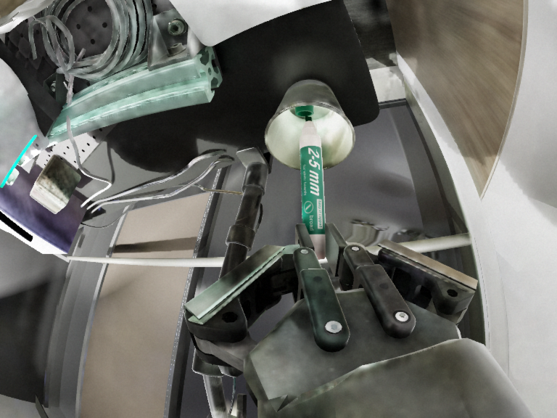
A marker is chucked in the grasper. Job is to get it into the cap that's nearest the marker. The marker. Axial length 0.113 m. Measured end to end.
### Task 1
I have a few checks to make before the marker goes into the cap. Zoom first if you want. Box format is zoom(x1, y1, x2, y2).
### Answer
zoom(250, 50, 350, 150)
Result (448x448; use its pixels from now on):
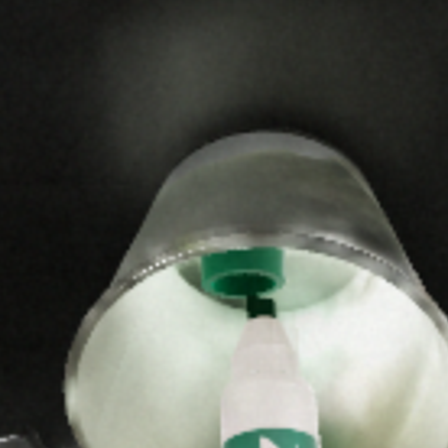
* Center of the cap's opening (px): (243, 284)
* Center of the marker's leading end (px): (257, 296)
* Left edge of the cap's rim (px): (211, 286)
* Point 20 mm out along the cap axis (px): (248, 382)
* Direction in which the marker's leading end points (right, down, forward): [-0.01, -0.99, 0.16]
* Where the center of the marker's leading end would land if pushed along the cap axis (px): (255, 265)
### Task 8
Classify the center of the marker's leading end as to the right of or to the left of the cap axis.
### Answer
Right
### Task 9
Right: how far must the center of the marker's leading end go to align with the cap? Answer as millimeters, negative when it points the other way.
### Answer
-2.5
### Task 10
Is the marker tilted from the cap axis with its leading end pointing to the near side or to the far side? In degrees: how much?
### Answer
10.5 degrees to the far side
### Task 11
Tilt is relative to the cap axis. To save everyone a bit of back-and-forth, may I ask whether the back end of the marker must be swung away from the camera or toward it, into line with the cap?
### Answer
Away
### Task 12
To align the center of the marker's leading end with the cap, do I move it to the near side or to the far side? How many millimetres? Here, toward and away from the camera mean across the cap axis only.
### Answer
9.6 mm to the far side
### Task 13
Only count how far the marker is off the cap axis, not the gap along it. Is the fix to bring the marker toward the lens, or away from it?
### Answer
Away from the lens, 9.6 mm.
